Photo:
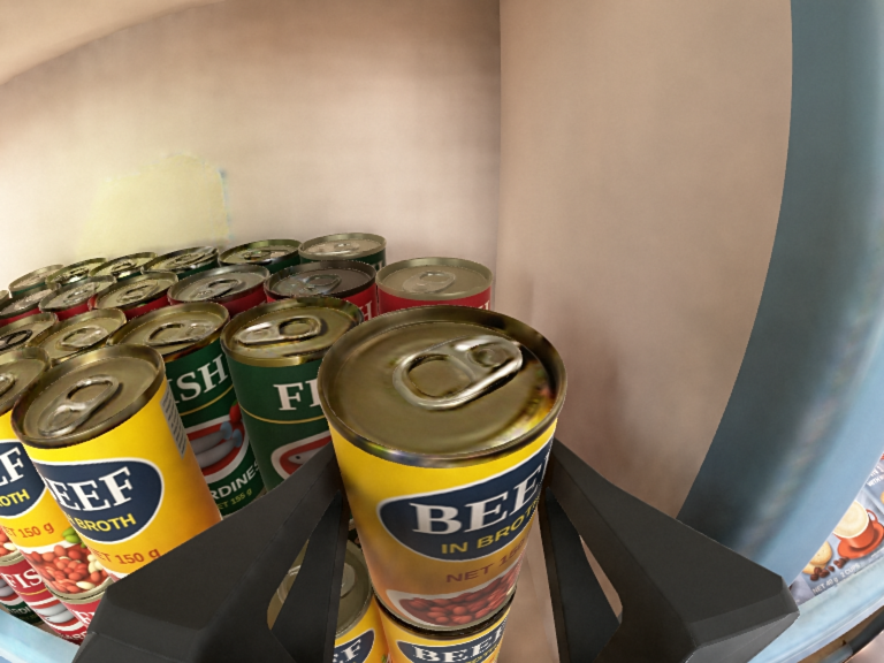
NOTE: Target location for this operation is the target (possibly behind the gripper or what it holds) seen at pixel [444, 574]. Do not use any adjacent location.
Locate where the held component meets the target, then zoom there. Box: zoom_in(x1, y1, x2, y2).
zoom_in(220, 153, 730, 663)
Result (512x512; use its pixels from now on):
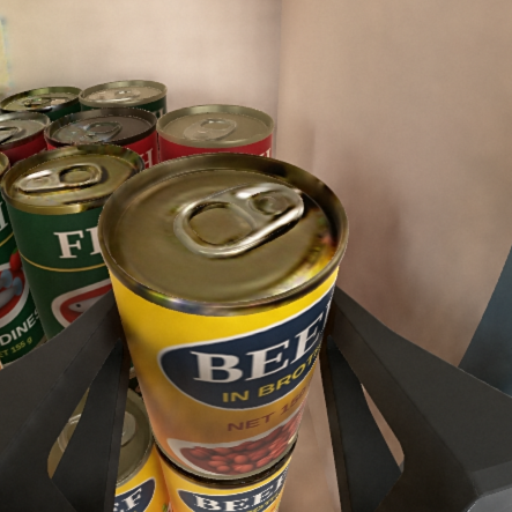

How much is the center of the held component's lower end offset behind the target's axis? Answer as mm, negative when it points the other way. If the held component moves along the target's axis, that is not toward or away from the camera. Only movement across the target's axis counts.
-0.2

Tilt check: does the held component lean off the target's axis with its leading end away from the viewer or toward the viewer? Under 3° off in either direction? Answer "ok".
Away

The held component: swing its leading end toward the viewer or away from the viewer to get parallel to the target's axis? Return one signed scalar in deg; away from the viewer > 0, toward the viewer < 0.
-6

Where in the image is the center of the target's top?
(225, 422)

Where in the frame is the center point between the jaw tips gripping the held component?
(223, 301)

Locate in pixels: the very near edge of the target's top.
(225, 487)

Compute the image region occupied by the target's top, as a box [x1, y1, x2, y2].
[151, 368, 298, 487]

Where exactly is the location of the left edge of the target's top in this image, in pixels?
(151, 421)

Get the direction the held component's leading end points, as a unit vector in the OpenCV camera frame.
[0.01, 0.85, 0.53]

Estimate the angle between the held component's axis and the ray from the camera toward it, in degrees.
28°

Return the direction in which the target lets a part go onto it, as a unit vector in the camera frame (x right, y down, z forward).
[0.01, 0.90, 0.43]

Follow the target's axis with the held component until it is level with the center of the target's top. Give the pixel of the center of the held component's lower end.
(225, 423)

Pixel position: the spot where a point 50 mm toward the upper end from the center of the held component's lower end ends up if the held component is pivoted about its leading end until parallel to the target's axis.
(224, 308)

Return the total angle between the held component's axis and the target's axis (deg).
6°
